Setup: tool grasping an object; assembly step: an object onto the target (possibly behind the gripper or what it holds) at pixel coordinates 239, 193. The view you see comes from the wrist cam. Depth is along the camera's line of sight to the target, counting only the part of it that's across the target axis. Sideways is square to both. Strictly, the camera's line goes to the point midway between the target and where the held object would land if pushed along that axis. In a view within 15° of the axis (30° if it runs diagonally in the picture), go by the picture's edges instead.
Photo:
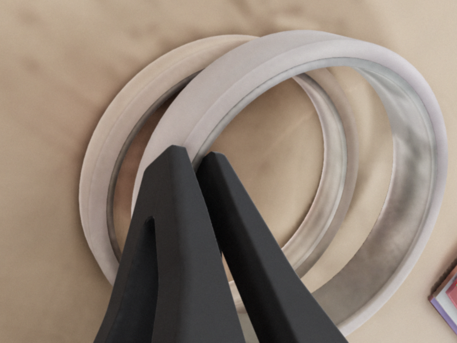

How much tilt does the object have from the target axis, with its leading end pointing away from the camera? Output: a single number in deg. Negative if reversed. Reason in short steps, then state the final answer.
If it were straight, the object would be seen about 42° from end-on
It's seen about 41° from end-on
Its rear end leans 42 - 41 = 1° toward the camera, so its leading end points away from the camera
So: 1
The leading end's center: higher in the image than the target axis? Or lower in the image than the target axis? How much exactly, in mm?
8.2 mm higher
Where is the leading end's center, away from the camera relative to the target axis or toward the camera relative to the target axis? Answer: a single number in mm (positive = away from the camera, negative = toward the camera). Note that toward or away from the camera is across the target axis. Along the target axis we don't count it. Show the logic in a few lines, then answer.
Leading end at [285, 192], target at [239, 193]
Gap along the axis ≈ 4.4 mm
Pushed straight on, it lands at [277, 186]
Its miss has a component of 26.2 px away from the camera
Scale that way ≈ 2.67 px/mm
Offset = 26.2 / 2.67 = 9.8 mm
So: 9.8
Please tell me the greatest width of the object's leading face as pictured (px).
325
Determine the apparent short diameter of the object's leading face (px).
249
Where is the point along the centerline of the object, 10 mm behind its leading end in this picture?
[305, 206]
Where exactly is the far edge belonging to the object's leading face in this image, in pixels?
[367, 258]
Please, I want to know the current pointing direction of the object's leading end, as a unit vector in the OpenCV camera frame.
[-0.45, -0.33, 0.83]
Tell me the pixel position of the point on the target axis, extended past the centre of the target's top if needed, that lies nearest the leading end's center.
[246, 199]
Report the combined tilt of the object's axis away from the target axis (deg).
1
